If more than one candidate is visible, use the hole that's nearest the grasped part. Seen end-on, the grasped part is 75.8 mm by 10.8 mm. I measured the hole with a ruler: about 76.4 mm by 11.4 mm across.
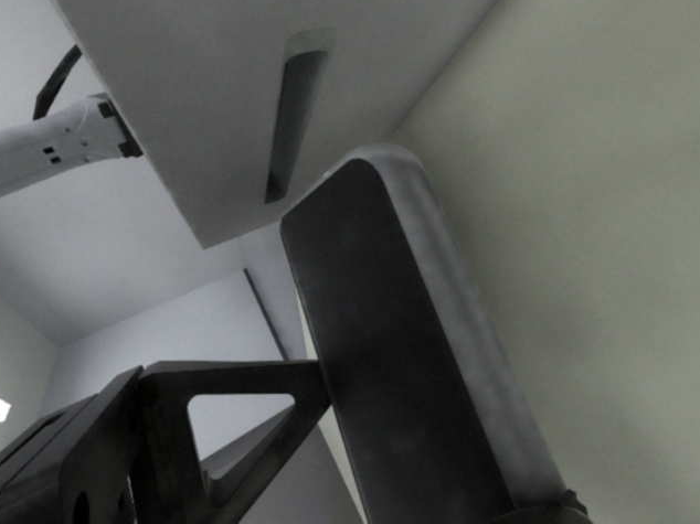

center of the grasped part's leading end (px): (315, 187)
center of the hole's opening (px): (285, 155)
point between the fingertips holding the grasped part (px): (397, 420)
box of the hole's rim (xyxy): [265, 51, 326, 204]
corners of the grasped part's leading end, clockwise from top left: (277, 213), (354, 141), (389, 136), (297, 209)
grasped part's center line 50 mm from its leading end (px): (367, 337)
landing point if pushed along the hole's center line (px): (296, 153)
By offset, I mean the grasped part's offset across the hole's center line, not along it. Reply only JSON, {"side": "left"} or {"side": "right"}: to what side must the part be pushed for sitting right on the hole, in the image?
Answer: {"side": "left"}
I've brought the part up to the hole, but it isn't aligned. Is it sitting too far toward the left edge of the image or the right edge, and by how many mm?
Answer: The right edge, 4 mm
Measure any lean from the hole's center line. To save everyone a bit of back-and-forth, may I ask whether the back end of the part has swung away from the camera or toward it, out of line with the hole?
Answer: Away
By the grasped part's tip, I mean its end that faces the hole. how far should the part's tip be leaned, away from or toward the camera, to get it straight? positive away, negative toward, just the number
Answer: +6°
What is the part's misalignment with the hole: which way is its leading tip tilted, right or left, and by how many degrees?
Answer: Right, 10 degrees
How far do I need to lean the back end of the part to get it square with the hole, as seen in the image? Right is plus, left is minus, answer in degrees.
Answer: 10°
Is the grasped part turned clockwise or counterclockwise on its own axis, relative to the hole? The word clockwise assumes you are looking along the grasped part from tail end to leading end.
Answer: clockwise
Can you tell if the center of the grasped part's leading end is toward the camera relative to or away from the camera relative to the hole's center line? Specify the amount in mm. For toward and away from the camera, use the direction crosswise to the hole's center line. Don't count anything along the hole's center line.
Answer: away, 3 mm
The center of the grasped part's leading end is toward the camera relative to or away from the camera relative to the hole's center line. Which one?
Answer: away
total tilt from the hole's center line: 12°
